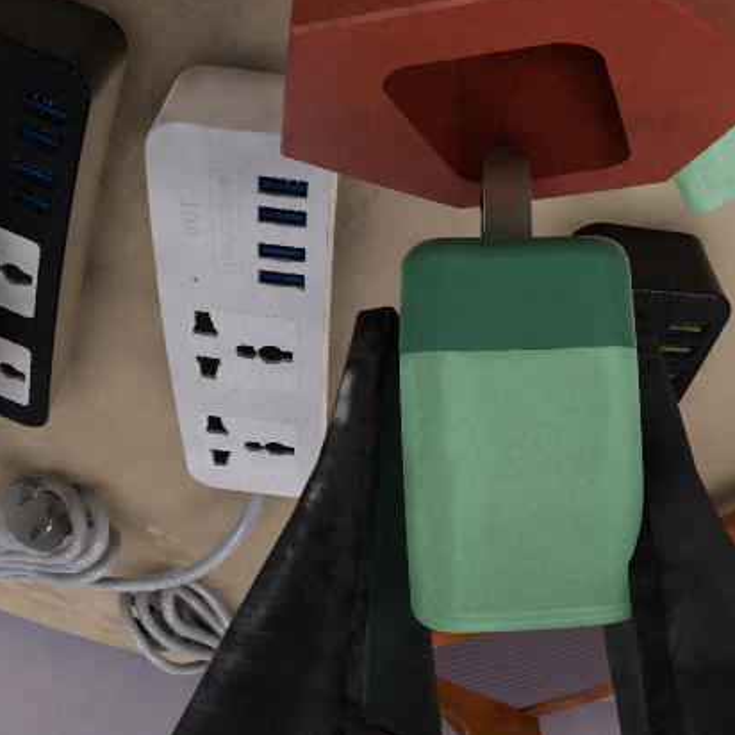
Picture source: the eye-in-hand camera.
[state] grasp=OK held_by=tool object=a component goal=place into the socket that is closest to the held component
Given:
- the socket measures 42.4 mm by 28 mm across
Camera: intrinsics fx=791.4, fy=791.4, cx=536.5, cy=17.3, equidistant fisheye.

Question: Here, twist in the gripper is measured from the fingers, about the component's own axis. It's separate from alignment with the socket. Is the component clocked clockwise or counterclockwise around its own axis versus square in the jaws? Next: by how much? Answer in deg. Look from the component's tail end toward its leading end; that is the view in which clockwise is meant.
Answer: Clockwise, 7°

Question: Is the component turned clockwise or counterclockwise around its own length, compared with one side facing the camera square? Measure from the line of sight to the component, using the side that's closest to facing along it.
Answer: Clockwise

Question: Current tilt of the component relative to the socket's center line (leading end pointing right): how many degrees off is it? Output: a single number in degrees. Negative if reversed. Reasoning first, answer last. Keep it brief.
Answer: Leading end at [502, 163]
50 mm back along its center line: [516, 517]
If it were straight, that would be at [522, 517]
The difference has a component of 6.1 px left
At about 7.85 px/mm, that's 6.1 / 7.85 = 0.8 mm
Its tail end leans asin(0.8 / 50) = 1° that way, so its leading end points right
=> 1

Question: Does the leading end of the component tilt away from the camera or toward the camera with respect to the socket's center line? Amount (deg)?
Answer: Toward, 1°

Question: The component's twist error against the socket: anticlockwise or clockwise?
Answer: The twist error is clockwise.

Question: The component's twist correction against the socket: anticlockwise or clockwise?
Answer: The twist correction is anticlockwise.

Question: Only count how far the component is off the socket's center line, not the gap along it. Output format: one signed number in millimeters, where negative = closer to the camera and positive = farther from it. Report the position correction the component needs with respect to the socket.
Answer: -6.5

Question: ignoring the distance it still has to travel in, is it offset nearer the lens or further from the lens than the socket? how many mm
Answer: further from the lens, 6.5 mm
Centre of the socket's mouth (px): [520, 126]
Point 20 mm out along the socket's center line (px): [528, 265]
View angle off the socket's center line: 66°
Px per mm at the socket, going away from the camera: 2.9
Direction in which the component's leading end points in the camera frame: [-0.05, -0.86, 0.52]
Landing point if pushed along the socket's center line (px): [501, 145]
